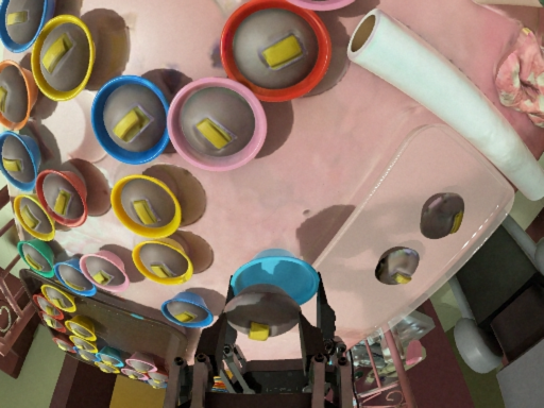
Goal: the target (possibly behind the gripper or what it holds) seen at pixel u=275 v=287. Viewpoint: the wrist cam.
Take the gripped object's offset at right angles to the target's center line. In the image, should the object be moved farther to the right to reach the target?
Yes
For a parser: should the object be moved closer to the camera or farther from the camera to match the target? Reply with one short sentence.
It should be moved closer to the camera.
